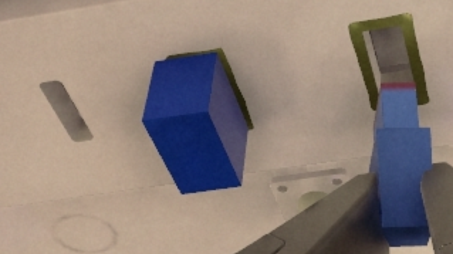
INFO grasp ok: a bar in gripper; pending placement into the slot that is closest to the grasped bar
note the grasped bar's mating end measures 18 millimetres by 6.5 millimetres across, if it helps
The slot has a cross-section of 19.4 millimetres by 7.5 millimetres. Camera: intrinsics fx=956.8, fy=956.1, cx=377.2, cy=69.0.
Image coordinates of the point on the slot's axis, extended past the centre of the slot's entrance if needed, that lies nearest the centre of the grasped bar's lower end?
[391, 84]
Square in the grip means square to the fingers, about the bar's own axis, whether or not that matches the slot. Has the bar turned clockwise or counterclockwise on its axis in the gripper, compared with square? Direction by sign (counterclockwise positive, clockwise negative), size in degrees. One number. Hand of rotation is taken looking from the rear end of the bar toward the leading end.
-15.8
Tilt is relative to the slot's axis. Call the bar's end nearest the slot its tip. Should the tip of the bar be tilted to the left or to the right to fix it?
The tip should be tilted to the right.
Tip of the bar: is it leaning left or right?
Left.
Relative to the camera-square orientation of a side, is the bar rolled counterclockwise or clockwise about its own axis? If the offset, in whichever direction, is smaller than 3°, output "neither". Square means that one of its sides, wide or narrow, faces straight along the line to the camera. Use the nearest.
clockwise
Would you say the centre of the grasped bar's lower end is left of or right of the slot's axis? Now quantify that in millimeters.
0.1 mm right
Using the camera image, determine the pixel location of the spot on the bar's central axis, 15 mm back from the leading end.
[399, 178]
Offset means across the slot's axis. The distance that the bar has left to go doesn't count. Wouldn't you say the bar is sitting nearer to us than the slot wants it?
No
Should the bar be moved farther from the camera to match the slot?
No
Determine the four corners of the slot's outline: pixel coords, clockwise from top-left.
[360, 31], [401, 25], [418, 98], [380, 104]
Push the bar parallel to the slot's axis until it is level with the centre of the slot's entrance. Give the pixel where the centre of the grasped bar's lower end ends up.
[392, 88]
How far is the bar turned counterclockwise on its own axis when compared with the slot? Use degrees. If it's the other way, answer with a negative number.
-15.2
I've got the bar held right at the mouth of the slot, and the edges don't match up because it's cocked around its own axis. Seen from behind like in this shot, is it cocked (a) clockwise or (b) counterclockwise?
a
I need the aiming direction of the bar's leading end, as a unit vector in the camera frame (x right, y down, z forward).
[-0.07, -0.86, 0.51]
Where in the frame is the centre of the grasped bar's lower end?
[392, 106]
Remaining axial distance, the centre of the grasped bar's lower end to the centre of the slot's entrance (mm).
5.0 mm
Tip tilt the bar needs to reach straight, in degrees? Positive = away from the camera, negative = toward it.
+15.9°
